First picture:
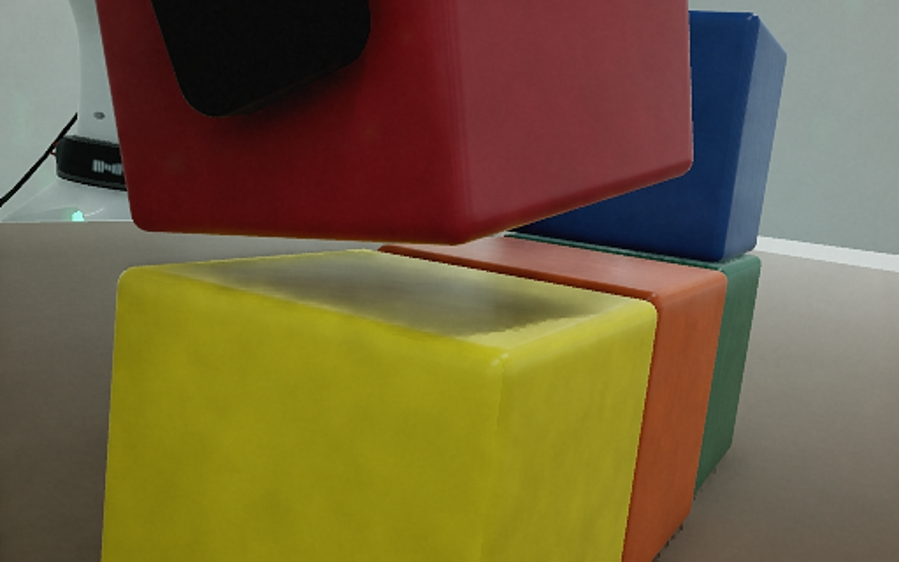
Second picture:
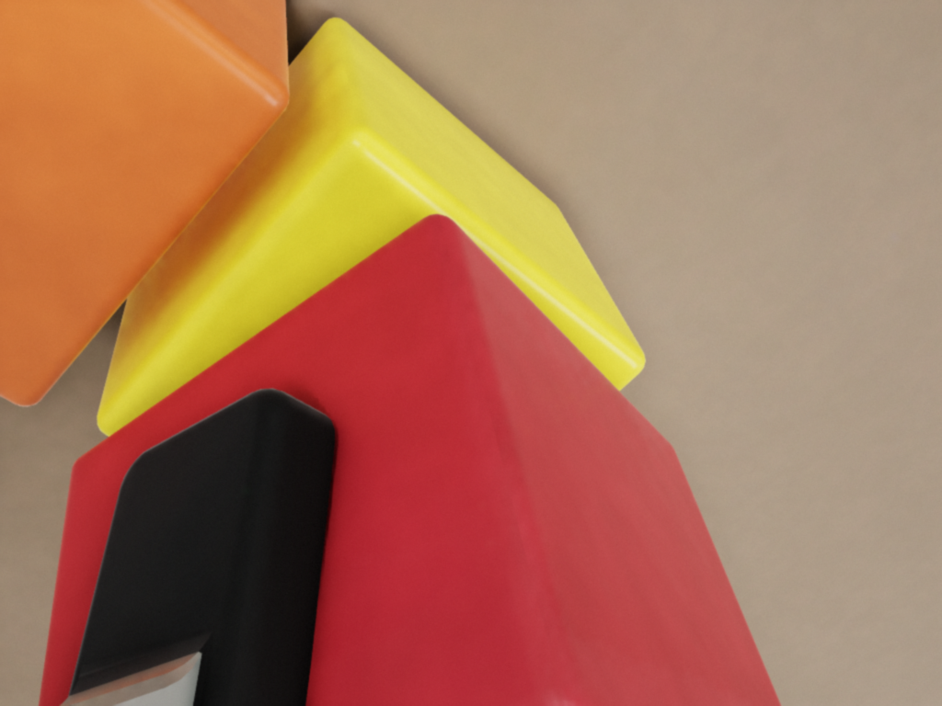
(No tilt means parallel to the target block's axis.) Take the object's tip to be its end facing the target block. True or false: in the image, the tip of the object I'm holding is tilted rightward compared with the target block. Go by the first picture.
True

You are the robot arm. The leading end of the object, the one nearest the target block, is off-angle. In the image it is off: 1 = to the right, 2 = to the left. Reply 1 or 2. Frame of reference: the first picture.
1

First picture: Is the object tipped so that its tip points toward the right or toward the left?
Its tip points toward the right.

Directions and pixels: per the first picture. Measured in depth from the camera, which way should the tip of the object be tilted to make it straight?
Toward the camera

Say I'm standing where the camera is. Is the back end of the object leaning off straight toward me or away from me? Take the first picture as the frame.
Toward
